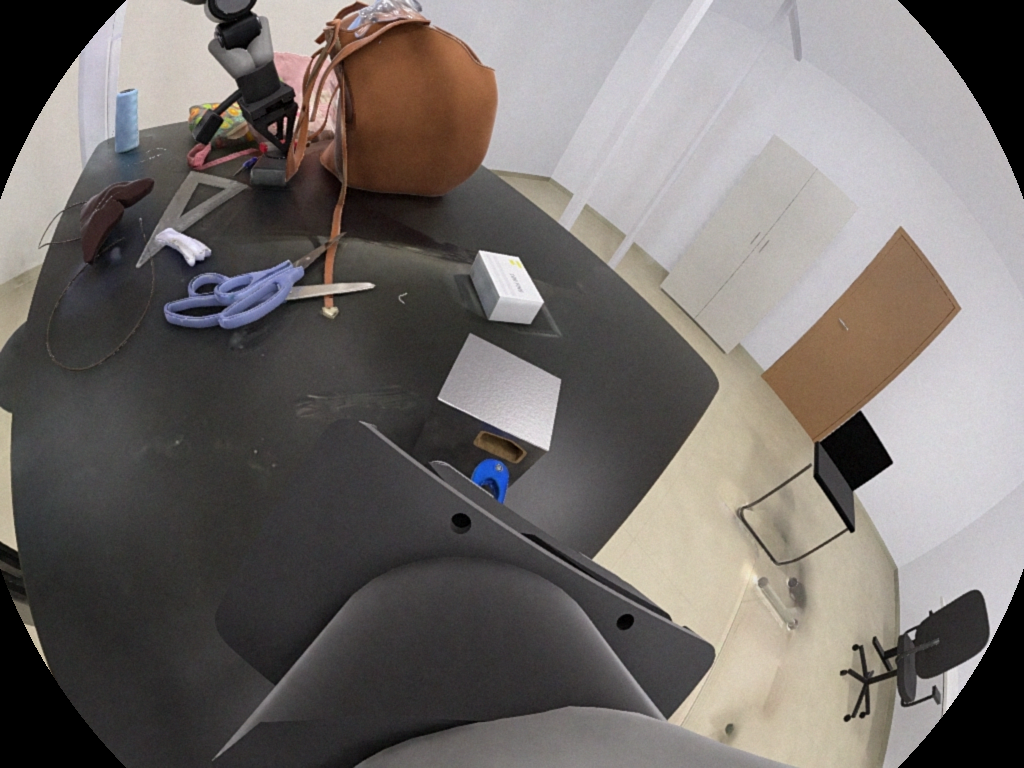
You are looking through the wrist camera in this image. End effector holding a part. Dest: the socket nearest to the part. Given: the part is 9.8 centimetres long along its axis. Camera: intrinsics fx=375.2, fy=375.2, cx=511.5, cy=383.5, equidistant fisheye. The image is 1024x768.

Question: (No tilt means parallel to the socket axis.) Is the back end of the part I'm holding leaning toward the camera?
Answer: No.
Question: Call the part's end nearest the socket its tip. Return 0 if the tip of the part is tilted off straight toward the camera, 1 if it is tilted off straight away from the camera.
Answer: 0
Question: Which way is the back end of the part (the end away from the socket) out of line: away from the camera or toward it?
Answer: Away from the camera
